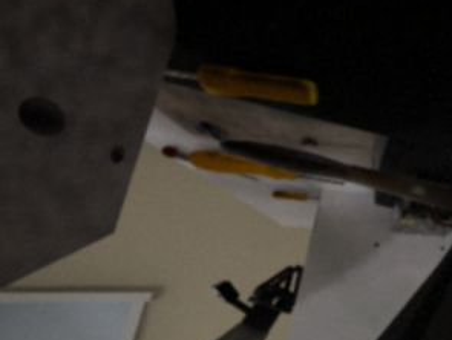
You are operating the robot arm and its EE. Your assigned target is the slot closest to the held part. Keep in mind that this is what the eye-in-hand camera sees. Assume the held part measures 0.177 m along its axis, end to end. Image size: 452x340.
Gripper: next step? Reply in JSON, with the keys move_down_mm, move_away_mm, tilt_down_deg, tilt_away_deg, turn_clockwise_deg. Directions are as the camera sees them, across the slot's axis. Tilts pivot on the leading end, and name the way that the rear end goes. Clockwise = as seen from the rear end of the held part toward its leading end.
{"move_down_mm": 3.5, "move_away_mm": -2.7, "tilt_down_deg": 0, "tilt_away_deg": 9, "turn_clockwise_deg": 0}
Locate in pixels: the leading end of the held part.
[219, 143]
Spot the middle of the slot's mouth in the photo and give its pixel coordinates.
[45, 118]
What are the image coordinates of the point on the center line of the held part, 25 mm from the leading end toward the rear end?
[331, 171]
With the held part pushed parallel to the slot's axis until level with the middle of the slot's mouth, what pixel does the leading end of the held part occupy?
[56, 101]
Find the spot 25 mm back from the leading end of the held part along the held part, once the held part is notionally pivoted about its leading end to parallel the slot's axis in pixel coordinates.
[328, 171]
